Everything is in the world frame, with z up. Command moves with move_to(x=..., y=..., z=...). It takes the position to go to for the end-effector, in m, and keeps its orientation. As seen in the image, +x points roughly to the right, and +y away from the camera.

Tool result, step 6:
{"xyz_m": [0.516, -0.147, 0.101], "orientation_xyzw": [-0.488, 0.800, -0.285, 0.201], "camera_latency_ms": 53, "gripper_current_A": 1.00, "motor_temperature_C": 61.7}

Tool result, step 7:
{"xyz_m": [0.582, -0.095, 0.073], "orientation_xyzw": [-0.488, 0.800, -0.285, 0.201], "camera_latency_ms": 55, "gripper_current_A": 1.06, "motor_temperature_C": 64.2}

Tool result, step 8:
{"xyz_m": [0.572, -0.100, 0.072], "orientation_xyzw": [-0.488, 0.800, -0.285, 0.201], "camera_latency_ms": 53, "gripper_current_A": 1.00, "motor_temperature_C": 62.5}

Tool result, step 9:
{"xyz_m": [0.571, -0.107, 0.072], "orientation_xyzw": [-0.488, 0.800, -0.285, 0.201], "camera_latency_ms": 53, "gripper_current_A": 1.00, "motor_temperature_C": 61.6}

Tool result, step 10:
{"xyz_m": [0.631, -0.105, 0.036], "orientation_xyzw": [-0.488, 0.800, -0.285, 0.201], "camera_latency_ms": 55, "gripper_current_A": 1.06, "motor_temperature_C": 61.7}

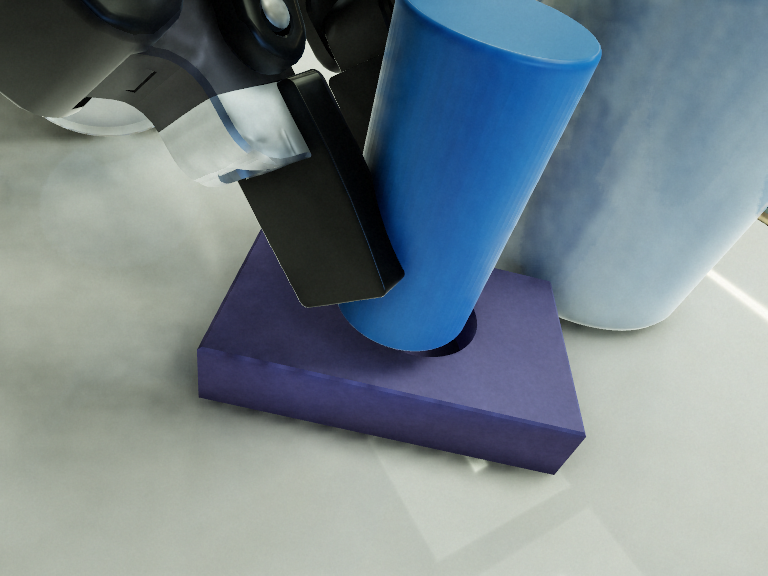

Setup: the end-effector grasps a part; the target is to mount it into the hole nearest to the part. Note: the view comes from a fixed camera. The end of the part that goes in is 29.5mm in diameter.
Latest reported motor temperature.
61.7 C
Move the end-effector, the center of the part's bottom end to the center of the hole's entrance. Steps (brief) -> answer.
Now at [0.631, -0.105, 0.036]
Move by [0.005, 0.007, -0.008]
x: 0.631 + 0.005 = 0.636
y: -0.105 + 0.007 = -0.098
z: 0.036 - 0.008 = 0.028
Final answer: move_to(x=0.636, y=-0.098, z=0.028)
